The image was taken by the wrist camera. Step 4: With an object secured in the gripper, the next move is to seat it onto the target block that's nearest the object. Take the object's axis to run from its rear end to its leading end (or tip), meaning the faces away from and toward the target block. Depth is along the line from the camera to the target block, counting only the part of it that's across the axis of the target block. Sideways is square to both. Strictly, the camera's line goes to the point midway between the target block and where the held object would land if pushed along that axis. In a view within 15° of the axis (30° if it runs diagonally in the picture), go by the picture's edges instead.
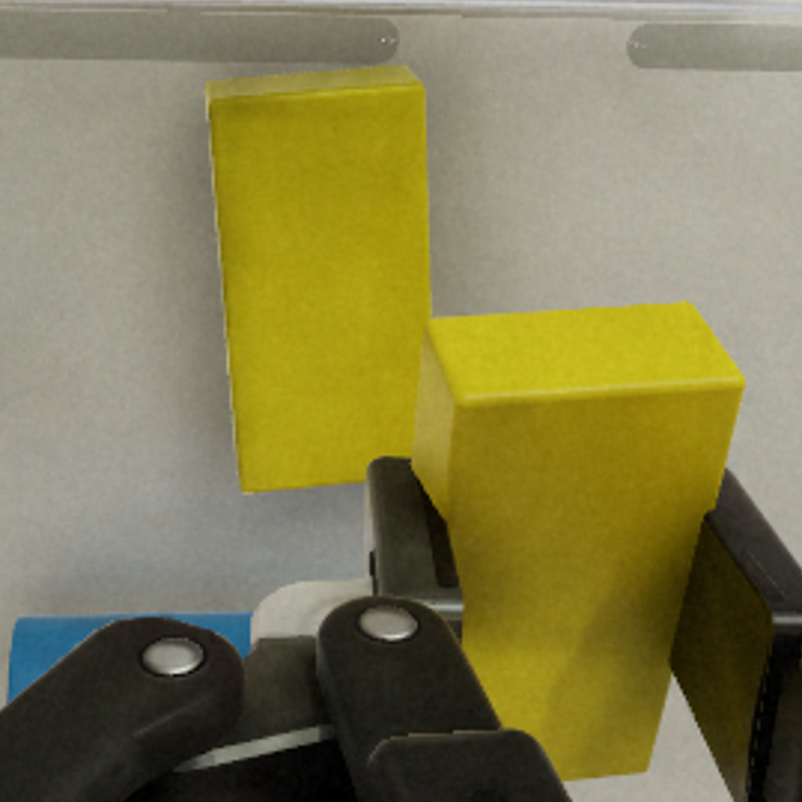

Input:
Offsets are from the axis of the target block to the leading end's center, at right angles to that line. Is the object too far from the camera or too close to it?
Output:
Too far from the camera, by 18.2 mm.

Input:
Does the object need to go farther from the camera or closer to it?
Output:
Closer to the camera, by 18.2 mm.

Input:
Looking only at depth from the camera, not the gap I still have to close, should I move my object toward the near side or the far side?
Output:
Toward the near side.

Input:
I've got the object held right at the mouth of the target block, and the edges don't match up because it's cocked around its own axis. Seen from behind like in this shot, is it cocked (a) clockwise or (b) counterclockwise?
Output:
a

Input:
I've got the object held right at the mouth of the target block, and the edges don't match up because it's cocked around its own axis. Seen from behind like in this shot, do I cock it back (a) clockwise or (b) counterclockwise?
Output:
b

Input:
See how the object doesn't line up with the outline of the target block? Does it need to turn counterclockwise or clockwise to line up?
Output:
counterclockwise

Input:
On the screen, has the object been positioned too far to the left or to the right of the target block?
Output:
It has been positioned too far to the right.

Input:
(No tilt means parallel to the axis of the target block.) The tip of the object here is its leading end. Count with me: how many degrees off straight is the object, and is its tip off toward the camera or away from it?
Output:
14 degrees, toward the camera.

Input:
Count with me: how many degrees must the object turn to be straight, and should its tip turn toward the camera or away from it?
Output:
14 degrees, away from the camera.
